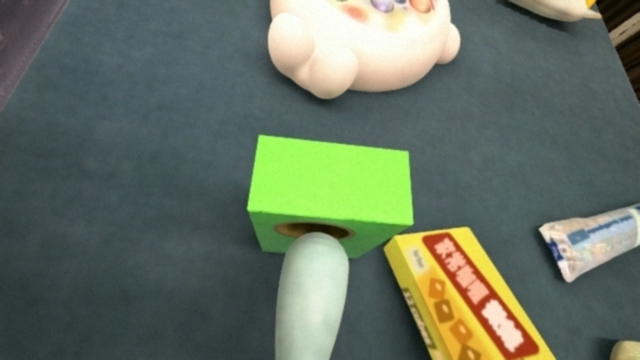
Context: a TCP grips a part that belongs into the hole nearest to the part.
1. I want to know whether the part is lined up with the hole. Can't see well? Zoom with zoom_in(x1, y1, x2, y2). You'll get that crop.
zoom_in(210, 150, 400, 340)
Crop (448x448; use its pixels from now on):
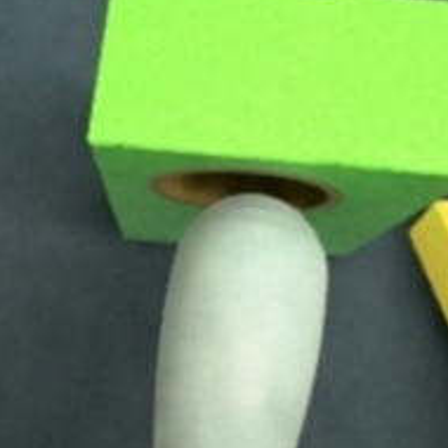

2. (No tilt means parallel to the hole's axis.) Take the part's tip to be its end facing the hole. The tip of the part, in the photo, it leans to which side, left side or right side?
right

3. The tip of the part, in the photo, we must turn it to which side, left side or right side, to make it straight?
left

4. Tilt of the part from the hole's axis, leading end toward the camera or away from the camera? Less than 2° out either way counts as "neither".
Away

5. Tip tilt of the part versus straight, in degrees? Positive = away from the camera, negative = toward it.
+8°

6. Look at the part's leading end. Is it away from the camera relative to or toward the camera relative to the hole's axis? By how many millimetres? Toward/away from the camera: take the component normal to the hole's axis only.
Unclear from this view: probably between 2.0 mm toward and 8.0 mm away. I'd look again from closer, or from another side.

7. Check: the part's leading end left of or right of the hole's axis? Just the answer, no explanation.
Right

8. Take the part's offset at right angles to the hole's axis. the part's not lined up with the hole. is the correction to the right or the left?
to the left

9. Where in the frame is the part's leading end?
(261, 198)

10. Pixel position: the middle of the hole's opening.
(246, 193)

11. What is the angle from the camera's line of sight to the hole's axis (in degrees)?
77°

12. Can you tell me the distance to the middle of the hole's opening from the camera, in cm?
15.4 cm

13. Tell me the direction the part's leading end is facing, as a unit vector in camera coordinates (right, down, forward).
[0.15, -0.85, 0.51]

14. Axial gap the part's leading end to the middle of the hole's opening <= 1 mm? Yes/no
Yes

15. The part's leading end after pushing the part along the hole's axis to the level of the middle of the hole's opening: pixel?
(261, 194)

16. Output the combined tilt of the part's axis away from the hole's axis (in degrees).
10°
